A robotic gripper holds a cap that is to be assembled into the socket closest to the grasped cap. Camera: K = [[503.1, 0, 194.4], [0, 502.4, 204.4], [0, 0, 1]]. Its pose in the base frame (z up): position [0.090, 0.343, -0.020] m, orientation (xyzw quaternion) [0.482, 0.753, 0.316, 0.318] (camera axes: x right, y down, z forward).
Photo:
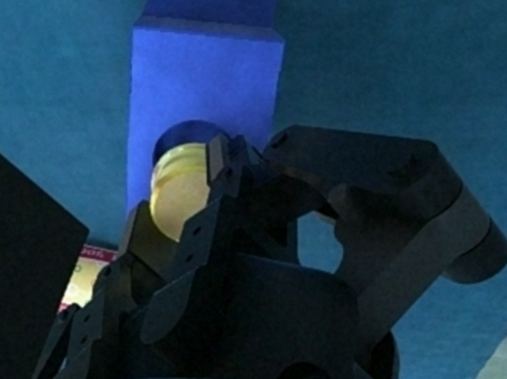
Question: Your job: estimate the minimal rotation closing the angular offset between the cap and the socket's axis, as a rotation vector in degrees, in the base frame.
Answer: [-1, 0, 0]

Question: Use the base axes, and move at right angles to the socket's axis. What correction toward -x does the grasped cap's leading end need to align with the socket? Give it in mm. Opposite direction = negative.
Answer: 3

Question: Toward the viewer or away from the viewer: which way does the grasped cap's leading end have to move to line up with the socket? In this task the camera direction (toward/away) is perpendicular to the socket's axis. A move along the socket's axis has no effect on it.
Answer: Toward

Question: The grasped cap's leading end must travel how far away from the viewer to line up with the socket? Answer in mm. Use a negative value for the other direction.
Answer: -4

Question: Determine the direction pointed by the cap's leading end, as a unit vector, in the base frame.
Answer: [0.46, 0.01, -0.89]

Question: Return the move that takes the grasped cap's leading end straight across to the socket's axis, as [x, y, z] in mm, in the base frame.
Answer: [-3.0, -1.3, -1.6]

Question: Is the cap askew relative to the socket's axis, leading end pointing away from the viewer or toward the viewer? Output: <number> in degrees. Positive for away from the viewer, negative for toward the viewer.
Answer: 0
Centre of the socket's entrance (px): [194, 160]
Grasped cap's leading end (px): [194, 182]
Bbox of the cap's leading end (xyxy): [152, 142, 237, 219]
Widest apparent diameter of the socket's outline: 85 px
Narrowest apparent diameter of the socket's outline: 78 px
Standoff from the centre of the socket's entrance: 14 mm
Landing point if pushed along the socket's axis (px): [194, 169]
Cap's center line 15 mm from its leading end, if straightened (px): [194, 199]
